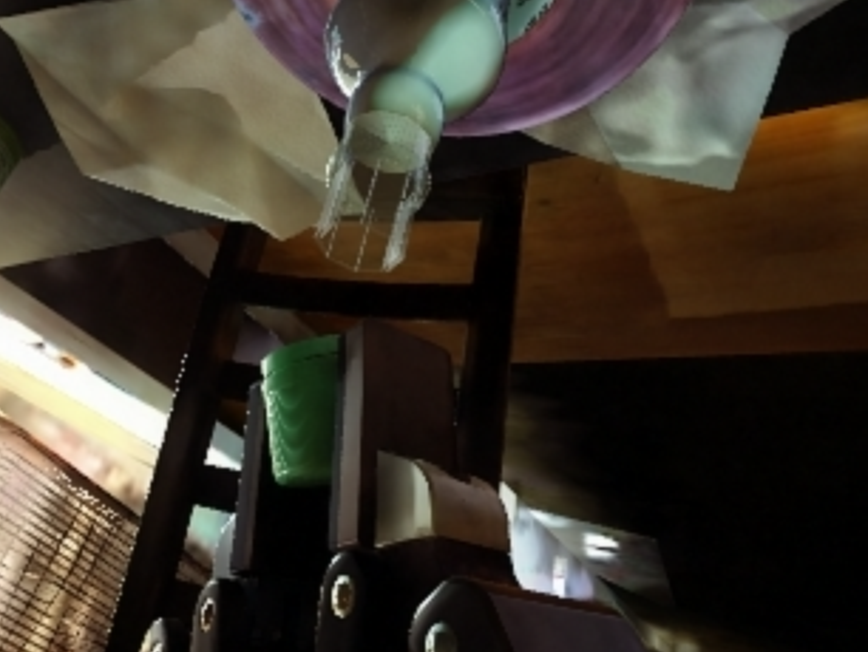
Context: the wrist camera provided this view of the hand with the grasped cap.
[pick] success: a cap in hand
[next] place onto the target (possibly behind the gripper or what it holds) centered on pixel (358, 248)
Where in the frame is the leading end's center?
(325, 355)
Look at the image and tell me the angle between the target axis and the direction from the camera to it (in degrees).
57°
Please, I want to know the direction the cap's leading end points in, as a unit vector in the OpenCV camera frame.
[-0.14, -0.88, 0.45]
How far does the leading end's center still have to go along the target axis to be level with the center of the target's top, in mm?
28.9 mm
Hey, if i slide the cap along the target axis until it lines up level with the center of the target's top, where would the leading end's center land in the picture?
(358, 238)
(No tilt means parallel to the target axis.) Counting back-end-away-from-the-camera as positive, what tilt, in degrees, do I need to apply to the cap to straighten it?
-6 degrees
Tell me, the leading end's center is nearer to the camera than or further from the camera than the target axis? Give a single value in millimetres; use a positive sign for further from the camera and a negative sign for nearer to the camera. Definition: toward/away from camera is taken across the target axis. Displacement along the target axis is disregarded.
-3.8
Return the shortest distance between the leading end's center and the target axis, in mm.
3.9 mm
